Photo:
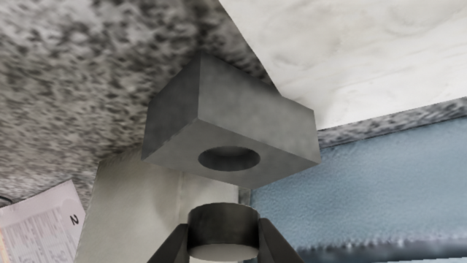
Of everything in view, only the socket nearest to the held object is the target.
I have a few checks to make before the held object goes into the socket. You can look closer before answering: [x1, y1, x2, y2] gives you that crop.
[150, 43, 370, 263]
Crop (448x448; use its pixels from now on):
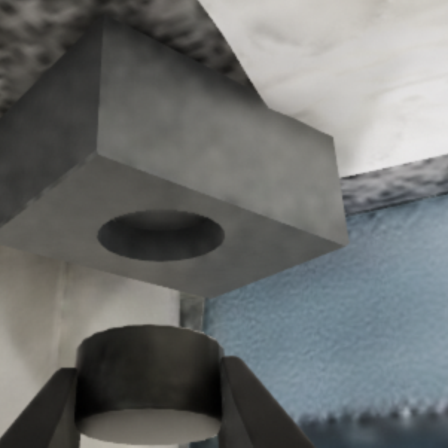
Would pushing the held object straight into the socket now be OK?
Not yet. Tilt the held object's rear end 5° further from the camera, pivoting on its leading end. Shift the held object 2 mm to the right and 17 mm further from the camera. Then push it straight in.
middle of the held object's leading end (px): [150, 350]
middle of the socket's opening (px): [161, 237]
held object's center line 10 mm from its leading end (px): [149, 409]
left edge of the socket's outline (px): [97, 237]
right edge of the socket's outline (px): [225, 237]
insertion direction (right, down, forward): [-0.01, -0.88, 0.48]
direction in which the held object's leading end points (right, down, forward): [0.00, -0.83, 0.56]
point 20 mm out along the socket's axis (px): [161, 329]
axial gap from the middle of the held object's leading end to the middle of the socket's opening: 29 mm
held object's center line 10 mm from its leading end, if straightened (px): [150, 411]
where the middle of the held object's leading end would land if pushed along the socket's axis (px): [151, 203]
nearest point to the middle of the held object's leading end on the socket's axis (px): [161, 372]
